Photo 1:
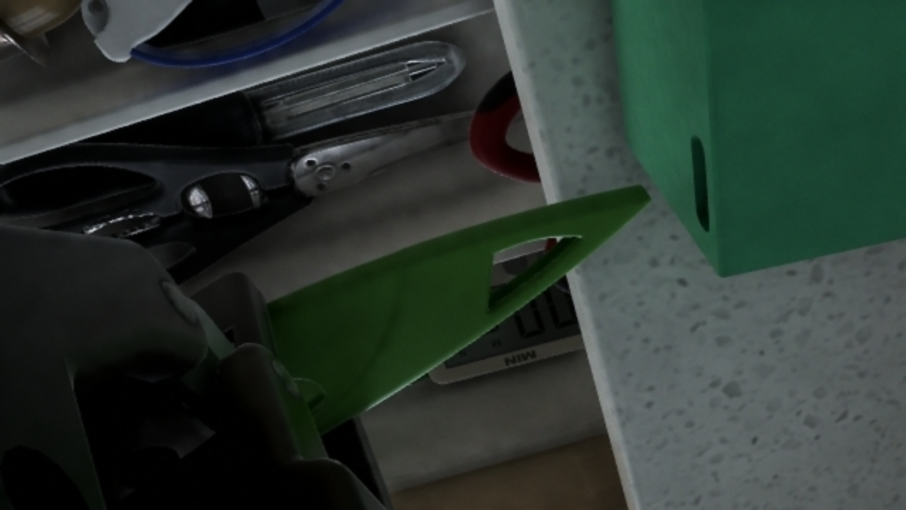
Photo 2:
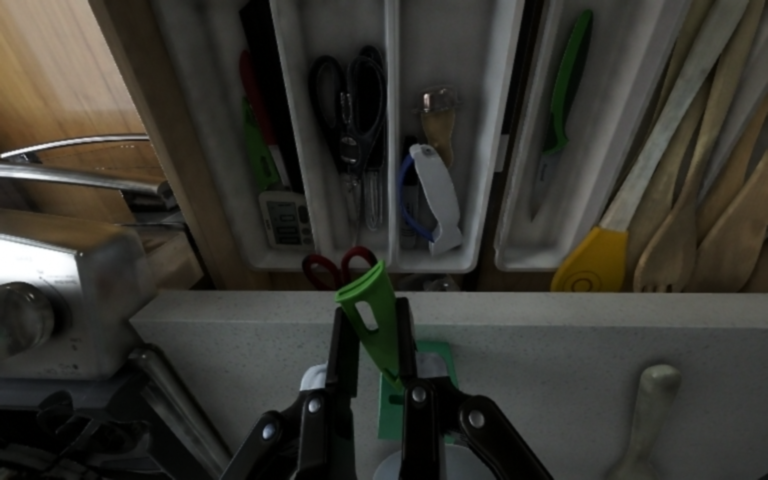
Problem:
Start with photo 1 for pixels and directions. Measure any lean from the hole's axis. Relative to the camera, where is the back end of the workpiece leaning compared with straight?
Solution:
Away from the camera
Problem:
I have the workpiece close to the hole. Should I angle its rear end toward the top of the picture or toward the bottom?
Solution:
Top
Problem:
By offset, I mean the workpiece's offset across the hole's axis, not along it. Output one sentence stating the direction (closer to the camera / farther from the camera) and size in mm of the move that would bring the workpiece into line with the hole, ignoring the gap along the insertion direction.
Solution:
Move it 3 mm closer to the camera.
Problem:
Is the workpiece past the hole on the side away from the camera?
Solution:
Yes
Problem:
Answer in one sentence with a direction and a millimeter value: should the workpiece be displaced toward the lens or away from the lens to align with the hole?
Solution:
It should be displaced 3 mm toward the lens.
